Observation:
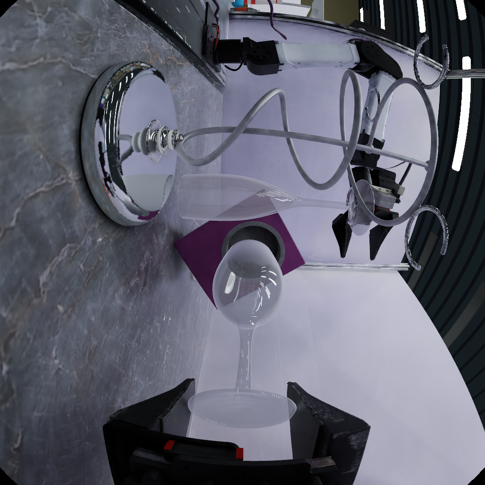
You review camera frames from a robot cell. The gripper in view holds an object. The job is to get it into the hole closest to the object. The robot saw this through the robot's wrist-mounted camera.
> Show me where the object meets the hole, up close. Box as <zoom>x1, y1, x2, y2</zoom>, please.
<zoom>150, 150, 440, 440</zoom>
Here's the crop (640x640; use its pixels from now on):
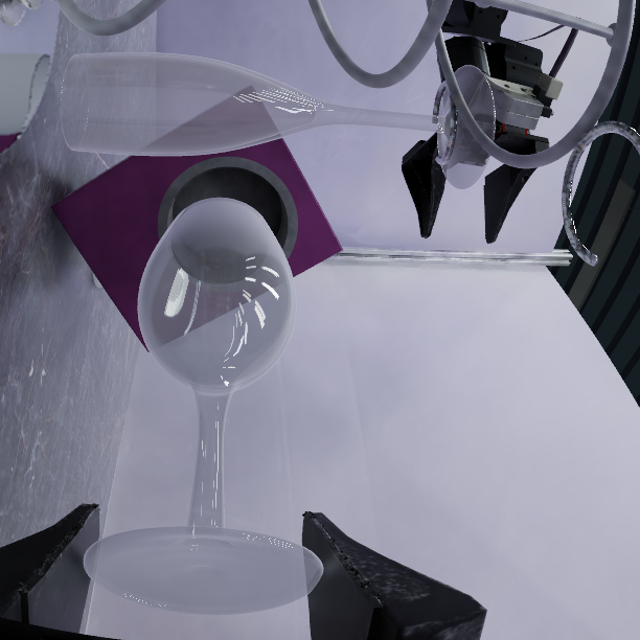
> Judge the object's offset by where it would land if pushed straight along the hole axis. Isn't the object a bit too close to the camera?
No
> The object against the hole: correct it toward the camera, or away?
toward the camera
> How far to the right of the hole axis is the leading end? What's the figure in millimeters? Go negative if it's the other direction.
-5.1
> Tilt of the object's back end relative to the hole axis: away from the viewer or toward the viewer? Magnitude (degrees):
away, 14.0°
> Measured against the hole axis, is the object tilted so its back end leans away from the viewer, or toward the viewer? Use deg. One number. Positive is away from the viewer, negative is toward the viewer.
14.0
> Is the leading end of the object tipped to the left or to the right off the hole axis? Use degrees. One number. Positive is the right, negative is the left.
1.1
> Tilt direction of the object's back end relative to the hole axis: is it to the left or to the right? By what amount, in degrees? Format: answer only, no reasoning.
left, 1.1°
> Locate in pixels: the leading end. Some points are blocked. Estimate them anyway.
(219, 244)
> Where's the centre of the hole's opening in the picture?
(227, 226)
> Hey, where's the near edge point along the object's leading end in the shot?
(218, 196)
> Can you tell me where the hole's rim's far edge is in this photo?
(228, 283)
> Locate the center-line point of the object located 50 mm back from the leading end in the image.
(217, 295)
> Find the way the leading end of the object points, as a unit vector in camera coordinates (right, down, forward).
[0.05, -0.45, 0.89]
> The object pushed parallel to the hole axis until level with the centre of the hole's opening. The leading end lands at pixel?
(219, 231)
